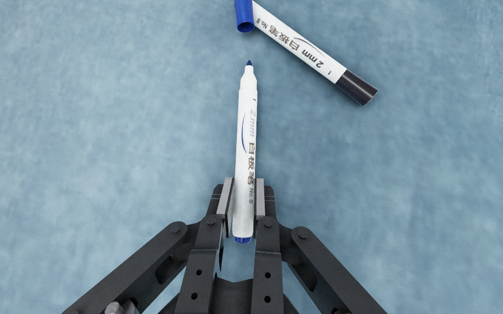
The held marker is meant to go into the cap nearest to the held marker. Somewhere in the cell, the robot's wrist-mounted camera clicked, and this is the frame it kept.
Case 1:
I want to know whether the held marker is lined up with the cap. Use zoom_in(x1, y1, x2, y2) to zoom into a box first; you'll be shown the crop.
zoom_in(190, 10, 300, 120)
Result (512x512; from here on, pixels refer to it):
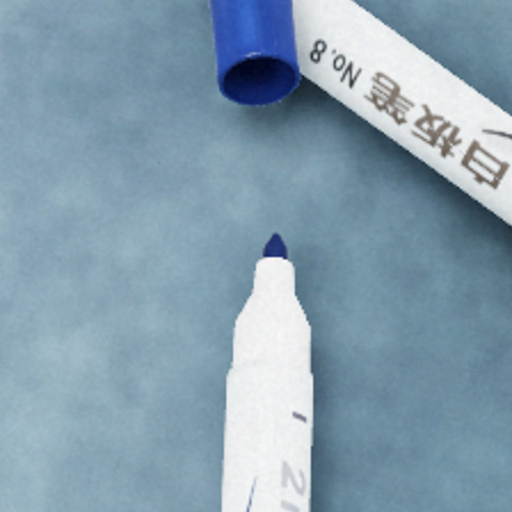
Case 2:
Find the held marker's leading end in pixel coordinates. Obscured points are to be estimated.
[276, 235]
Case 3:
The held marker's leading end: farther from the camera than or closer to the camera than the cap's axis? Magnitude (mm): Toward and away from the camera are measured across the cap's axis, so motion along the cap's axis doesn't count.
Closer, 3 mm
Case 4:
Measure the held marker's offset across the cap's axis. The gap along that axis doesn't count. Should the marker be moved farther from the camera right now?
Yes
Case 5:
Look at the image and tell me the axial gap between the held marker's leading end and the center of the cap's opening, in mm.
29 mm
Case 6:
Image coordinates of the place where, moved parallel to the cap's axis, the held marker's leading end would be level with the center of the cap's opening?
[258, 70]
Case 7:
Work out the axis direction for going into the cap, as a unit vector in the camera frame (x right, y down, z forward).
[-0.10, -0.99, 0.00]
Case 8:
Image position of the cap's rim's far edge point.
[261, 103]
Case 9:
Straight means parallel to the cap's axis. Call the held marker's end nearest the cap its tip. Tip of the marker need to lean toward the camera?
Yes
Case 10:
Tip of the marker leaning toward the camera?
No
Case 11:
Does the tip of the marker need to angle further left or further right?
Further left
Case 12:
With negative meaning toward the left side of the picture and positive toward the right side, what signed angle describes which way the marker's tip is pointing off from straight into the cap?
+8°
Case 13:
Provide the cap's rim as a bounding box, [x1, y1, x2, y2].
[222, 57, 295, 103]
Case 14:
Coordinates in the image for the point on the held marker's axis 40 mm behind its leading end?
[267, 456]
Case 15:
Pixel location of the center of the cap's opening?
[259, 81]
